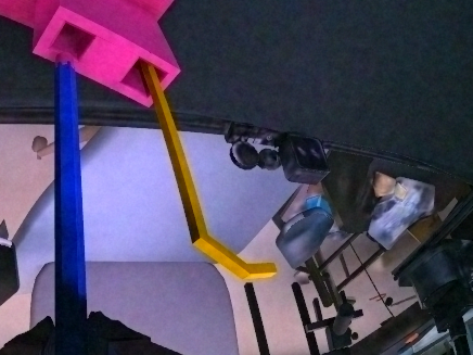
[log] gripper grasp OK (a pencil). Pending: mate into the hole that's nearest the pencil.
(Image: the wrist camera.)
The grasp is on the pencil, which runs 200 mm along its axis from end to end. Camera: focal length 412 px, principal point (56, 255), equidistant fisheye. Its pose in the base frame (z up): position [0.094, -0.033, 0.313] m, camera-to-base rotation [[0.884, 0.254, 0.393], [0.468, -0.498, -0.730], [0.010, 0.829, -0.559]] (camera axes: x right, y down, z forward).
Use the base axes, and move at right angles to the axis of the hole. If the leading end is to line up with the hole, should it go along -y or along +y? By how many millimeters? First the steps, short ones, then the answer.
Move right ≈ 4.8 mm, along [0.84, 0.54, 0.00]
Move to the far side ≈ -7.2 mm, along [0.54, -0.84, 0.00]
y: 4.8 × 0.54 + -7.2 × -0.84 = 8.6 mm
=> 8.6 mm +y

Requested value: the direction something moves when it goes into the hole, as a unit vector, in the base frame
[0.00, 0.00, -1.00]

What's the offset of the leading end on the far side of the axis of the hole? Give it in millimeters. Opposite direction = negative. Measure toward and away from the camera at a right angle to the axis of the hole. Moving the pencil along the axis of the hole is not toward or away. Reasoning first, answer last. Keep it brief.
Leading end at (64, 58), hole at (71, 41)
Gap along the axis ≈ 6.6 mm
Pushed straight in, it lands at (64, 53)
Its miss has a component of 10.8 px to the far side
Scale that way ≈ 1.49 px/mm
Offset = 10.8 / 1.49 = 7.2 mm
=> 7.2

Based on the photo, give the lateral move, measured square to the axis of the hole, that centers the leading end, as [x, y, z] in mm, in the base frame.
[0.2, 8.7, 0.0]

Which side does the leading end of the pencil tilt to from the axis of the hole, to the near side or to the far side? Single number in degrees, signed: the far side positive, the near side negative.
-5

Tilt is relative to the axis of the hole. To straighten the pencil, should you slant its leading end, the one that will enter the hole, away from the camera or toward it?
away
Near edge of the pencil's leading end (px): (63, 50)
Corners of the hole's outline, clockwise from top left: (64, 20), (95, 35), (78, 61), (48, 48)
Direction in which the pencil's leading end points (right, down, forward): [0.00, -0.88, 0.48]
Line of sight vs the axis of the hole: 27 degrees
